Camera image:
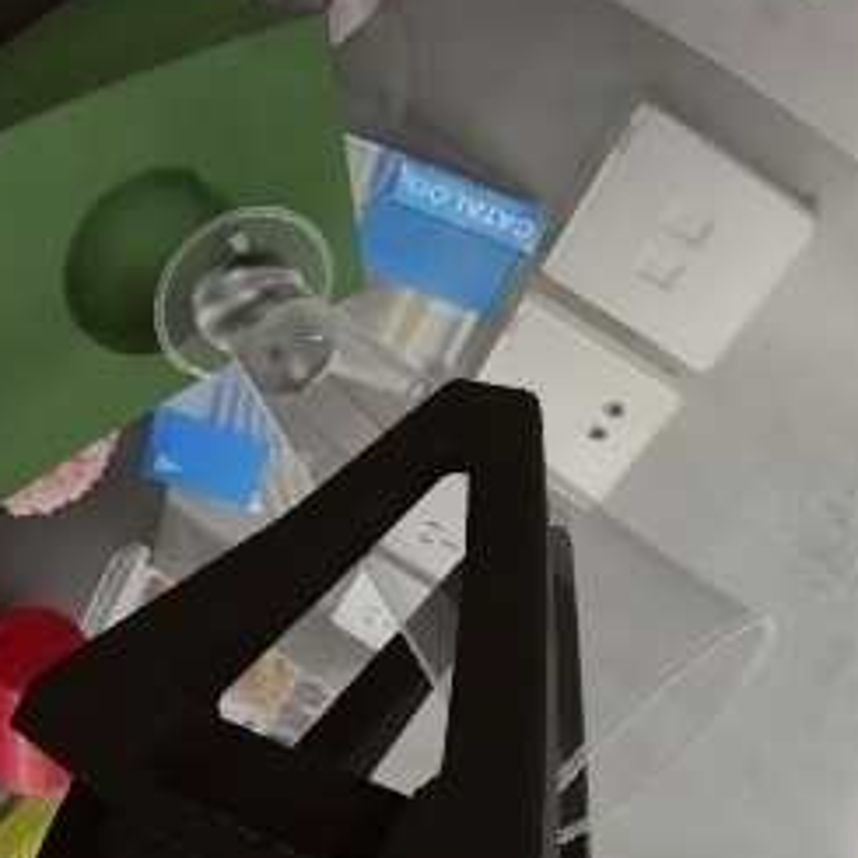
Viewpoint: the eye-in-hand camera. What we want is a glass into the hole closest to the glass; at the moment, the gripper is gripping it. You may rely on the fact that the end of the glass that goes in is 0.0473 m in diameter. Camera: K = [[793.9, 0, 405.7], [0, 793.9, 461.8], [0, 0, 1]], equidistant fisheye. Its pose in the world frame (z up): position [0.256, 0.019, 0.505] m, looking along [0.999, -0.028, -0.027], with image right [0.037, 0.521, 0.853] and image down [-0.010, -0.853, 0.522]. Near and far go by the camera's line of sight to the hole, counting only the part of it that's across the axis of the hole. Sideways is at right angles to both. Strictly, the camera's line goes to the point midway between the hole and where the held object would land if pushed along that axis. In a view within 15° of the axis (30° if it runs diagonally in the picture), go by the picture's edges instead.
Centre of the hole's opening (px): [157, 264]
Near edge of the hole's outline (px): [84, 214]
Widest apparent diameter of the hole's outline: 201 px
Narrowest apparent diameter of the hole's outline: 165 px
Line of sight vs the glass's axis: 35.4 degrees
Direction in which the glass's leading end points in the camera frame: [-0.54, -0.58, 0.61]
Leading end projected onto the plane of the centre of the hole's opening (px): [210, 272]
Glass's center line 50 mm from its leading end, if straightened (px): [375, 384]
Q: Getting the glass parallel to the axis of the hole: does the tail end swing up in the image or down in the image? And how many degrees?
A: Up, 7.7 degrees
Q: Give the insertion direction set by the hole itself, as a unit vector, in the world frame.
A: [0.55, 0.06, -0.83]
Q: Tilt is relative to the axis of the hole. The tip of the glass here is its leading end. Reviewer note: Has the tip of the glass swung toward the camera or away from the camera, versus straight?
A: The tip has swung 4.0° away from the camera.
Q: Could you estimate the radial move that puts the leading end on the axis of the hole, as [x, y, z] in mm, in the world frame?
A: [-12.6, -5.4, -8.7]
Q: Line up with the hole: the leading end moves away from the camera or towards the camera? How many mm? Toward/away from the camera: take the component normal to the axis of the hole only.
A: Towards, 15.1 mm
